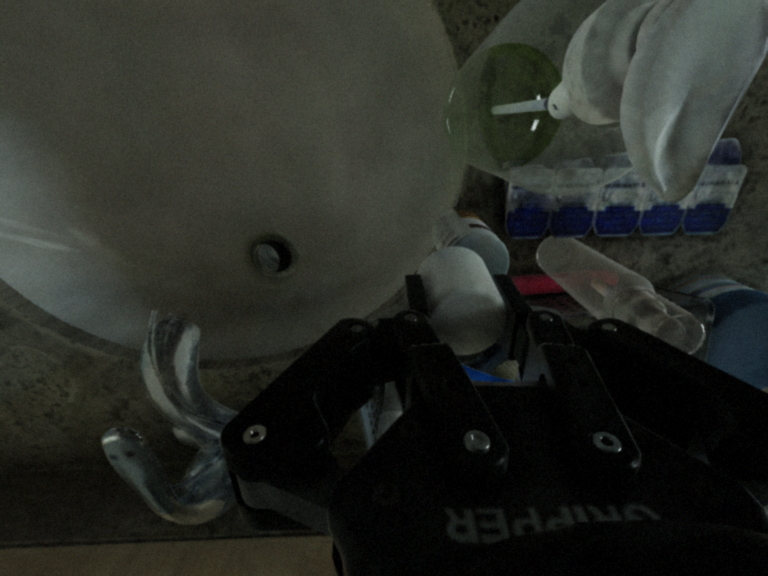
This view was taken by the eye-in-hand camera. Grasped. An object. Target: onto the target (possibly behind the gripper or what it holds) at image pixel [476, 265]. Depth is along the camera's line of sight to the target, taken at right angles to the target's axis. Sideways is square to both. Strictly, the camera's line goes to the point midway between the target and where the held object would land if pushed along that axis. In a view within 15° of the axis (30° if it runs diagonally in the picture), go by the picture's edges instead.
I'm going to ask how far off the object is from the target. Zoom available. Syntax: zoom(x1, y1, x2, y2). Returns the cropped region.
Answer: zoom(360, 160, 560, 360)
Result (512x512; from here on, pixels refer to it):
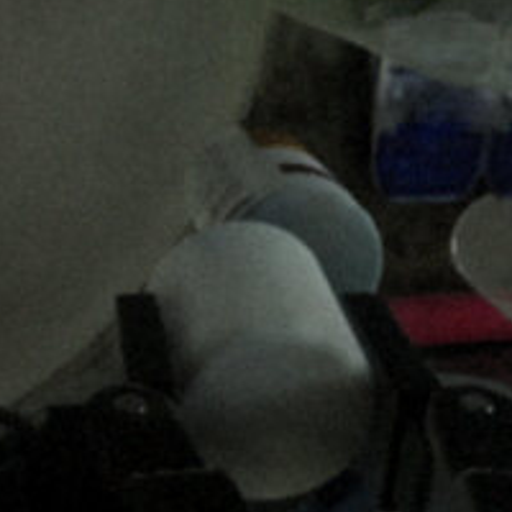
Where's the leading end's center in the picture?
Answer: (233, 303)
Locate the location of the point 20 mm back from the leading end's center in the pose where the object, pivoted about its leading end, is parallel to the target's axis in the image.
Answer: (247, 344)
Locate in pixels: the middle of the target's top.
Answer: (297, 269)
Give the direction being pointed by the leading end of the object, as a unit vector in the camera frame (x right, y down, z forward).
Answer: [0.02, -0.48, 0.88]
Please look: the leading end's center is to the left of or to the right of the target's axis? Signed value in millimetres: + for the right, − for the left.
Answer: -14.2
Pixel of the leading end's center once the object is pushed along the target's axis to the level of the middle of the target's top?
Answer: (224, 276)
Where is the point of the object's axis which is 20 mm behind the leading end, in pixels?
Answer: (249, 355)
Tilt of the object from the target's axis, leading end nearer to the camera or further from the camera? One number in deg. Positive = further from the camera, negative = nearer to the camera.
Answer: -6
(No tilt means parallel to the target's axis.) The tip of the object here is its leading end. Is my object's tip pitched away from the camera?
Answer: No.
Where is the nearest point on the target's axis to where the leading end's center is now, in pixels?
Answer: (313, 295)
